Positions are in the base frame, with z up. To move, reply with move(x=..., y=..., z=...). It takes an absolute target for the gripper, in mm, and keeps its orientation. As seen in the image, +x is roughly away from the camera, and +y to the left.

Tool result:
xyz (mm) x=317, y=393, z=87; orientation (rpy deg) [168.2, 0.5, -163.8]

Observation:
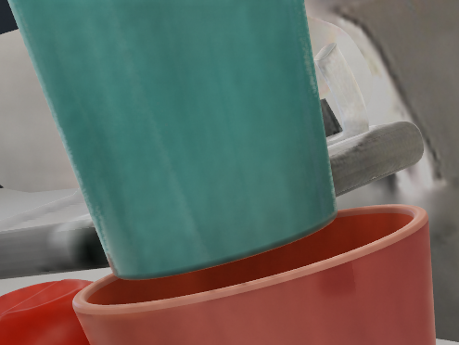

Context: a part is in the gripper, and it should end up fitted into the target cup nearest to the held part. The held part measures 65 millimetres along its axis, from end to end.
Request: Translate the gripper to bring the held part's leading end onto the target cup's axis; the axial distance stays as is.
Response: move(x=319, y=390, z=87)
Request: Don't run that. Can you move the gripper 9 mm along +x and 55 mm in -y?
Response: move(x=326, y=338, z=87)
